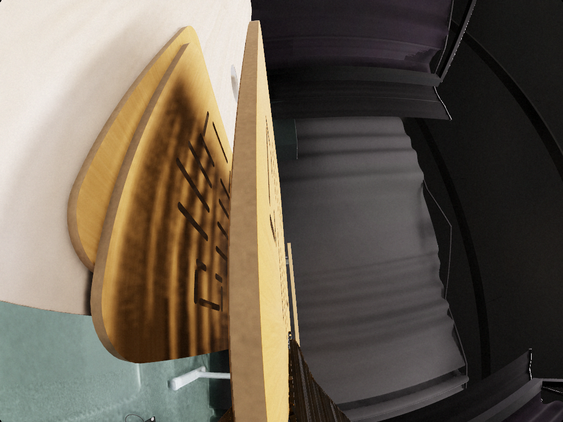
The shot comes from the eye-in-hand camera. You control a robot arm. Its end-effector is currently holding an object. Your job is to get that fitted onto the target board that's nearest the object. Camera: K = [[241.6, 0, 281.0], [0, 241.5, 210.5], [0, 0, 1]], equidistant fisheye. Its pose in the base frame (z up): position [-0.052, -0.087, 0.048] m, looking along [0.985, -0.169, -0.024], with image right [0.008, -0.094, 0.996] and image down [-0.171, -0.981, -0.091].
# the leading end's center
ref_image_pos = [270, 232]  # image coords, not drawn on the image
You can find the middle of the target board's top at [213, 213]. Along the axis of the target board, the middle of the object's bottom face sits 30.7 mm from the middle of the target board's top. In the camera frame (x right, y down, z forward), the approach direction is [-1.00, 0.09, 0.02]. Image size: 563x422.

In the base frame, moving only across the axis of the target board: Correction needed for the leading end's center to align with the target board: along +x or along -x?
+x
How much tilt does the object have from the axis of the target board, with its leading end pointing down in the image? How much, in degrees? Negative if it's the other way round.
0
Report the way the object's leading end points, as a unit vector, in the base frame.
[0.00, 0.01, -1.00]
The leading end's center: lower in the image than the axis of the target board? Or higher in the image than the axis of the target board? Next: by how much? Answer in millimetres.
Lower, 11.2 mm
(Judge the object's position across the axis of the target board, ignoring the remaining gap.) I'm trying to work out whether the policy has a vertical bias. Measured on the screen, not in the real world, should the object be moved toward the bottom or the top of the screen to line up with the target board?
Top
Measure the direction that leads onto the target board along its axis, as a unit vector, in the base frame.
[0.00, 0.00, -1.00]
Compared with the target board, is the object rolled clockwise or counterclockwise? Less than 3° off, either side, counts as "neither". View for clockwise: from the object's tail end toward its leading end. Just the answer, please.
neither
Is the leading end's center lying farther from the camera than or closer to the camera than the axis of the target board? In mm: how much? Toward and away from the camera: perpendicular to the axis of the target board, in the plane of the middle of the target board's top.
Closer, 16.5 mm
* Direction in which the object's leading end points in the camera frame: [-1.00, 0.09, 0.02]
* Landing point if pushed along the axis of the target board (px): [205, 237]
